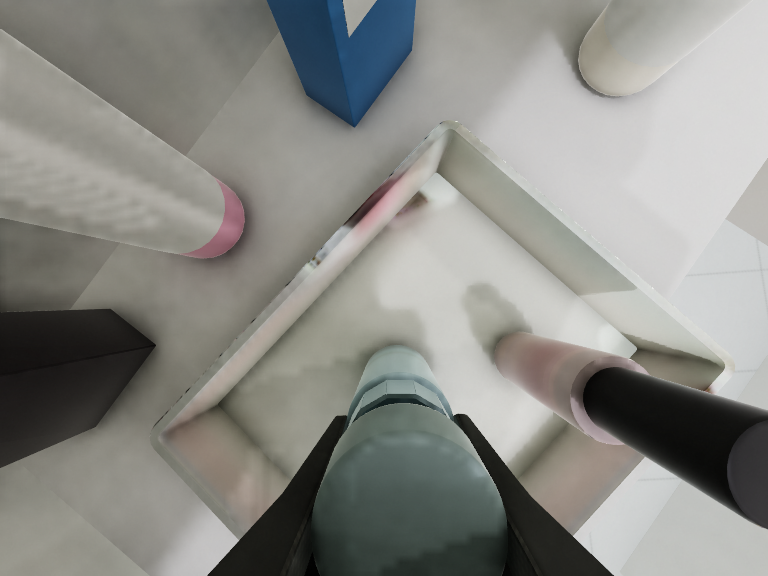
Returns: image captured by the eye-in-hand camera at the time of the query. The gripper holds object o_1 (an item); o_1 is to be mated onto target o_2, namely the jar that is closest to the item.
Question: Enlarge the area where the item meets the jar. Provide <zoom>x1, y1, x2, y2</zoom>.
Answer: <zoom>240, 286, 530, 576</zoom>
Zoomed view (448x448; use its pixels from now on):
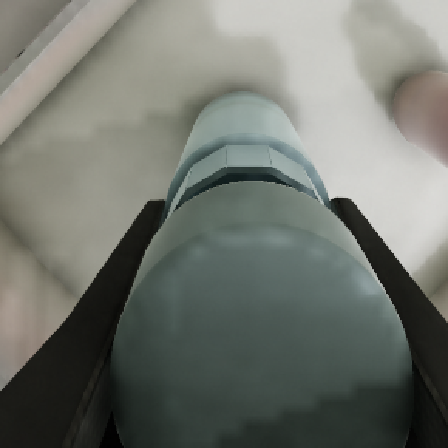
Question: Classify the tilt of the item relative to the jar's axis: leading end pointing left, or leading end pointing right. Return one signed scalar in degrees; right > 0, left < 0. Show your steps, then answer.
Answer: Leading end at [253, 298]
10 mm back along its center line: [257, 348]
If it were straight, that would be at [257, 348]
The difference has a component of 0.6 px right
At about 6.65 px/mm, that's 0.6 / 6.65 = 0.1 mm
Its rear end leans asin(0.1 / 10) = 1° that way, so its leading end points left
So: -1
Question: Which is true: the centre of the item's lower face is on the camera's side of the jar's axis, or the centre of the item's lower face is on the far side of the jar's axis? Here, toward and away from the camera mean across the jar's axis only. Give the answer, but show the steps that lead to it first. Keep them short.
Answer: Leading end at [253, 298], jar at [249, 256]
Gap along the axis ≈ 7.7 mm
Pushed straight on, it lands at [251, 268]
Its miss has a component of 12.3 px away from the camera
Scale that way ≈ 5.19 px/mm
Offset = 12.3 / 5.19 = 2.4 mm
So: far side
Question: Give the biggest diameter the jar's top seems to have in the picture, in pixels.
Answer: 187
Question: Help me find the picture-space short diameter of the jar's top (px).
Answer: 178
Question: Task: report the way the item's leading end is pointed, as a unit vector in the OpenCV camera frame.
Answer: [0.03, 0.05, 1.00]
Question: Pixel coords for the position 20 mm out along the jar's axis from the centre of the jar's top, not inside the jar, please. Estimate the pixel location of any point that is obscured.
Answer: [255, 345]
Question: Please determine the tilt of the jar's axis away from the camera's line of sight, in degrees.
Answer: 32
